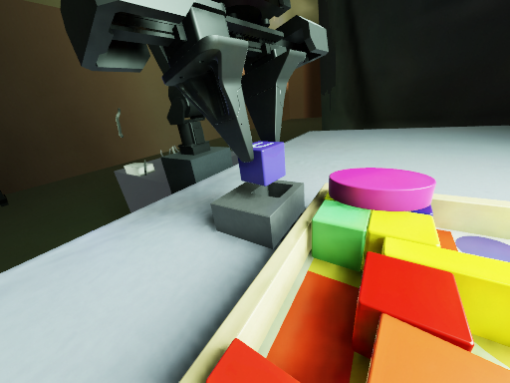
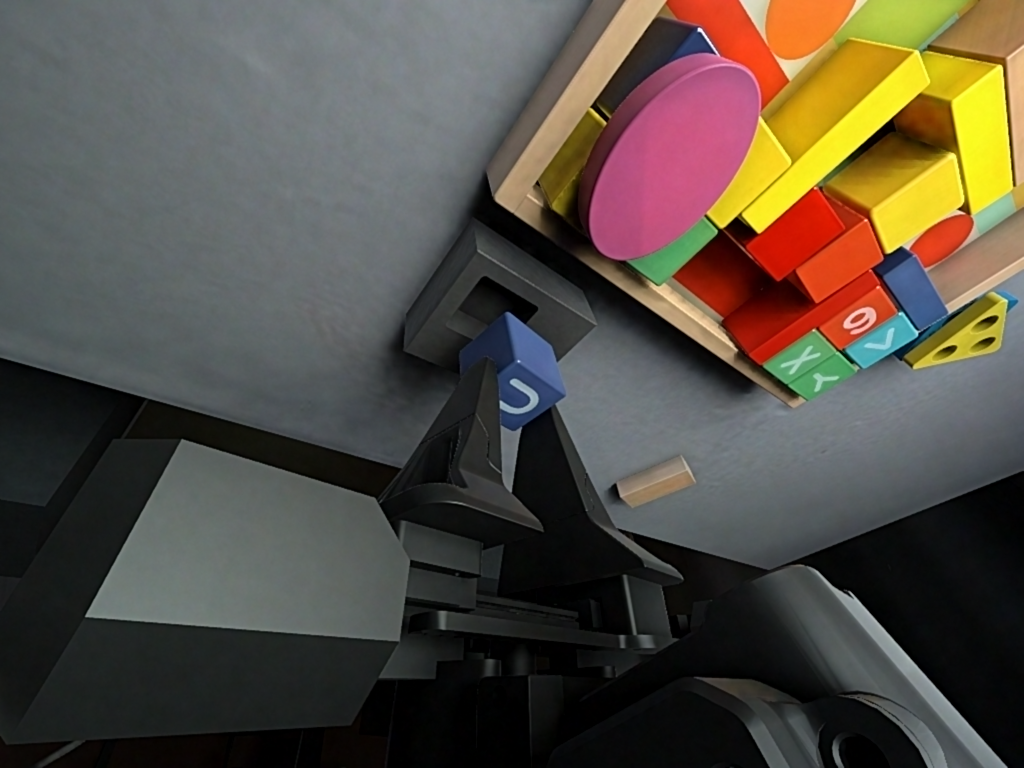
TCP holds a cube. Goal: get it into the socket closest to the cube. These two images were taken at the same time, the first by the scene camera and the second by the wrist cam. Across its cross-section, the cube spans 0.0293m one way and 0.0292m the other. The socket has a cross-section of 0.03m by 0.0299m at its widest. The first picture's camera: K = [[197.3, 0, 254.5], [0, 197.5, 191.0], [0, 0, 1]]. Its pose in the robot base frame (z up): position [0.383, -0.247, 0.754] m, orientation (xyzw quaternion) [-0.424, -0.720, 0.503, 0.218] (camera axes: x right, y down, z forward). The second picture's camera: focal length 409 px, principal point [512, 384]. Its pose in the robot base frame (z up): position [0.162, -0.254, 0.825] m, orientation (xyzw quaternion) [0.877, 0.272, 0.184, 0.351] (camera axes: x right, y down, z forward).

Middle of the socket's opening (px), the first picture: [272, 188]
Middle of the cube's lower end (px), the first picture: [263, 178]
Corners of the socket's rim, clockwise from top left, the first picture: [250, 193], [266, 181], [293, 184], [279, 198]
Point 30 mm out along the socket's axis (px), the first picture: [269, 157]
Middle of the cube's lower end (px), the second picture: [505, 349]
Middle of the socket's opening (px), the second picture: [492, 316]
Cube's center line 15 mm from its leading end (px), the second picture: [510, 373]
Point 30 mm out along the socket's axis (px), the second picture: [499, 364]
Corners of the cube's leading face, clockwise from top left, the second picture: [457, 352], [506, 309], [553, 346], [504, 383]
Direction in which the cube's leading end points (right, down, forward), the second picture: [-0.14, -0.71, 0.69]
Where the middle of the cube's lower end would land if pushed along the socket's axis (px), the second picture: [502, 329]
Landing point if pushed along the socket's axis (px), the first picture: [264, 191]

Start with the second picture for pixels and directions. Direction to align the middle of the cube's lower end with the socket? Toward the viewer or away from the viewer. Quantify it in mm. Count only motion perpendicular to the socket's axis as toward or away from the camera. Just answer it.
Toward, 8 mm

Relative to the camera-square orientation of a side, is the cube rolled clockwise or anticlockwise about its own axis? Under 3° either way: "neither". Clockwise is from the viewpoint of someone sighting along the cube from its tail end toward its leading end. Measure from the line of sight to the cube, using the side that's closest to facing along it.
Anticlockwise

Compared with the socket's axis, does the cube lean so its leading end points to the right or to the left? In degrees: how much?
0°

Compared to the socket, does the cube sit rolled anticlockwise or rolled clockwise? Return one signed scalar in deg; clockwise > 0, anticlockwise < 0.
+9

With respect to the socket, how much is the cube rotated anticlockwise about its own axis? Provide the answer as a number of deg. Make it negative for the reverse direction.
-9
